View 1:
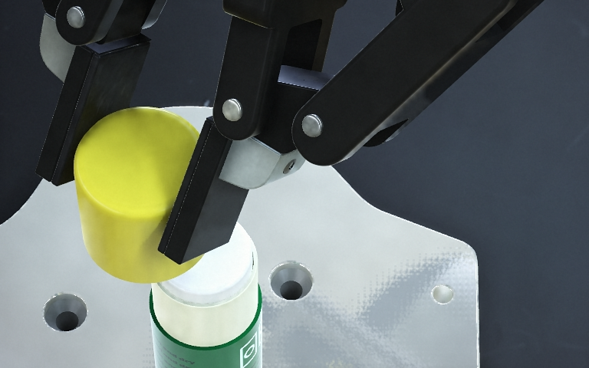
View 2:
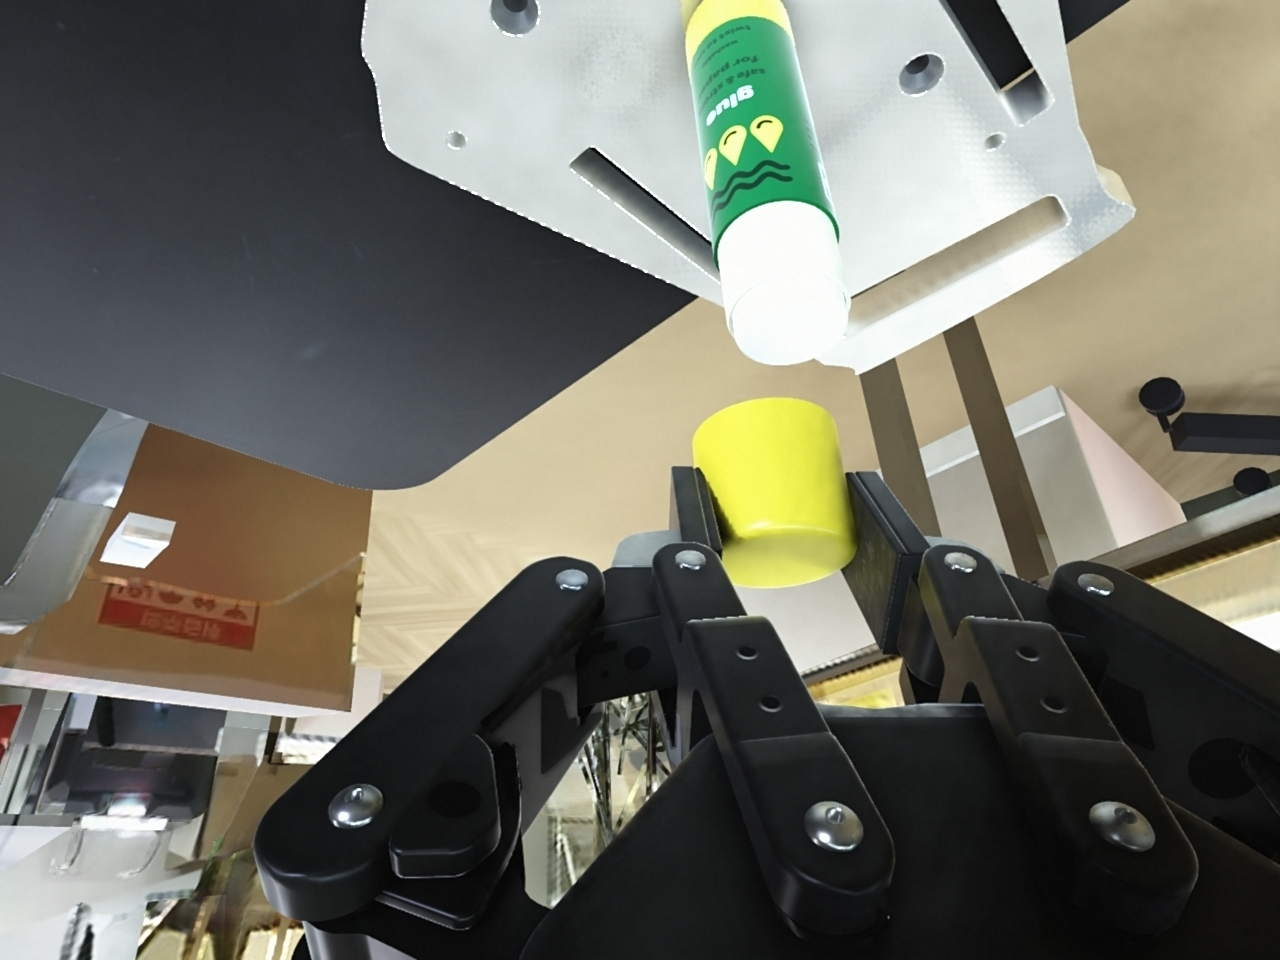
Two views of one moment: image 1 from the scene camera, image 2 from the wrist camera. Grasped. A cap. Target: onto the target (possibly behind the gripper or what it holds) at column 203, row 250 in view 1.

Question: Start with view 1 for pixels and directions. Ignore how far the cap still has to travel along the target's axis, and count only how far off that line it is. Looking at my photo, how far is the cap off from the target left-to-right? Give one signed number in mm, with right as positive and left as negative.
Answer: -13 mm
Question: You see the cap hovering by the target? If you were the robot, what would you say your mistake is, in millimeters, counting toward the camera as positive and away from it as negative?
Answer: +4 mm
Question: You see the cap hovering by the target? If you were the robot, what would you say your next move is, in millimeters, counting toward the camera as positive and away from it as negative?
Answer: -4 mm
